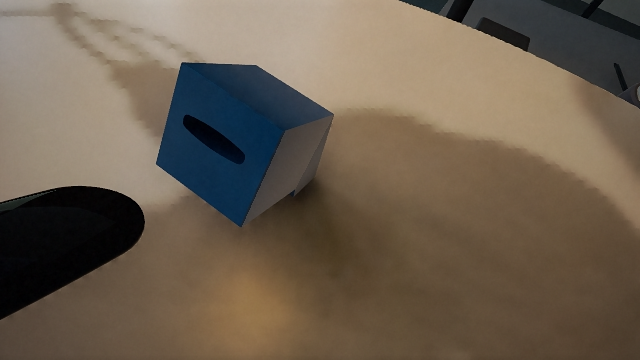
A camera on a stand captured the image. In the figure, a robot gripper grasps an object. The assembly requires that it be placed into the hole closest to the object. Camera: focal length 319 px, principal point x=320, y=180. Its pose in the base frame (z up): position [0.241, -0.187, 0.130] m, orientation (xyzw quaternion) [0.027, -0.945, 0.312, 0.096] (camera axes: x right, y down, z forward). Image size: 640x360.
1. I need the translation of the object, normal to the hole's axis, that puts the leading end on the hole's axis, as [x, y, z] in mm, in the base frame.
[2.0, -5.1, 6.5]
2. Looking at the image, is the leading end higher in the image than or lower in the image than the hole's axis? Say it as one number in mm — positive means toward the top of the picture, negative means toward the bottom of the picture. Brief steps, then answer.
Leading end at x=132, y=203, hole at x=213, y=139
Gap along the axis ≈ 27.1 mm
Pushed straight in, it lands at x=218, y=169
Its miss has a component of 29.8 px toward the bottom of the picture
Scale that way ≈ 3.64 px/mm
Offset = 29.8 / 3.64 = 8.2 mm
Answer: -8.2
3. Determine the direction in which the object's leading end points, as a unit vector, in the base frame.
[-0.47, -0.76, -0.45]
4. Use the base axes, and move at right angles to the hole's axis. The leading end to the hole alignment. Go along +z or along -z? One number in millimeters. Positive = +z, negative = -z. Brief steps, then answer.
Move toward the bottom of the picture ≈ -8.2 mm, along [-0.44, 0.65, -0.62]
Move to the far side ≈ -2.1 mm, along [0.76, -0.11, -0.65]
z: -8.2 × -0.62 + -2.1 × -0.65 = 6.4 mm
Answer: 6.4
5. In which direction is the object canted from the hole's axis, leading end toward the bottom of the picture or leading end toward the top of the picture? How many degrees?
0°
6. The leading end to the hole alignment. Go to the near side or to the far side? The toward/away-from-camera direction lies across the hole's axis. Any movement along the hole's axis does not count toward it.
Near side
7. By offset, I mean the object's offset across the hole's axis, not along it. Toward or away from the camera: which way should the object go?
Toward the camera
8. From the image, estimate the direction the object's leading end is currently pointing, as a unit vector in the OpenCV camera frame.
[0.36, -0.29, 0.88]
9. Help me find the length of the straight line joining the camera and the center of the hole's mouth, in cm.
9.3 cm
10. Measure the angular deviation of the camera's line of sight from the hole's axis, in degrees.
42°
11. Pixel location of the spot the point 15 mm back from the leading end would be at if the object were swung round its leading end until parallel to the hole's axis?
x=52, y=235
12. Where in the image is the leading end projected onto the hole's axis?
x=122, y=164
